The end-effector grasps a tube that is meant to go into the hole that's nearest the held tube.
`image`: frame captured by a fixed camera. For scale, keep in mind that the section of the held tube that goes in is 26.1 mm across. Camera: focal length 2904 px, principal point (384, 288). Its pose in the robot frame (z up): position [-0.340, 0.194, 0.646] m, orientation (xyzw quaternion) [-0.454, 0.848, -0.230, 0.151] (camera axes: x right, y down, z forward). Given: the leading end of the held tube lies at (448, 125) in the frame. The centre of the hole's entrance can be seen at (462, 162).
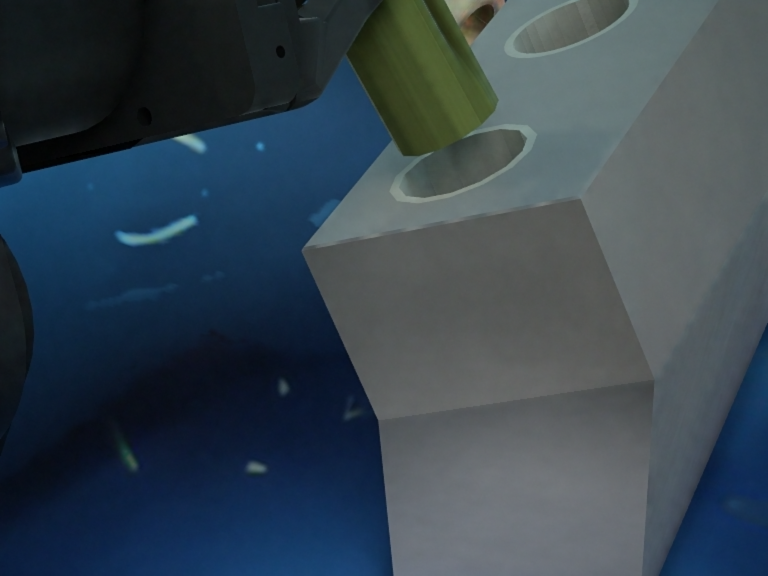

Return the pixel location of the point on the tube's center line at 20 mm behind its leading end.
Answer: (407, 52)
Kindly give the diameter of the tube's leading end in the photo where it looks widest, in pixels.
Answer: 111
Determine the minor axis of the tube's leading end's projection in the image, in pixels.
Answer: 35
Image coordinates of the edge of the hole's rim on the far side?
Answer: (453, 141)
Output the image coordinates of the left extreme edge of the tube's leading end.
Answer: (398, 152)
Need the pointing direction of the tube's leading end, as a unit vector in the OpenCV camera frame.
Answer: [0.47, 0.81, 0.35]
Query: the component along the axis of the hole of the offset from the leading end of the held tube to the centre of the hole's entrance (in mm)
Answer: 10
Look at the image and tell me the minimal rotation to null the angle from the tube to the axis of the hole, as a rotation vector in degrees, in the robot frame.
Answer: [4, -2, -3]
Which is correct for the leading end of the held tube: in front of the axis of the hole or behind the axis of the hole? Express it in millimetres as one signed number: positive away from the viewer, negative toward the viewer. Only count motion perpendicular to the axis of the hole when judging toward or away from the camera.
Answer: 0
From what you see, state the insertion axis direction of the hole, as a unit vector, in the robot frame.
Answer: [-0.63, 0.00, -0.78]
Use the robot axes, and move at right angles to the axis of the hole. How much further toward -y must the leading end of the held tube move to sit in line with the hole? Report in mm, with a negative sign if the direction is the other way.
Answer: 0
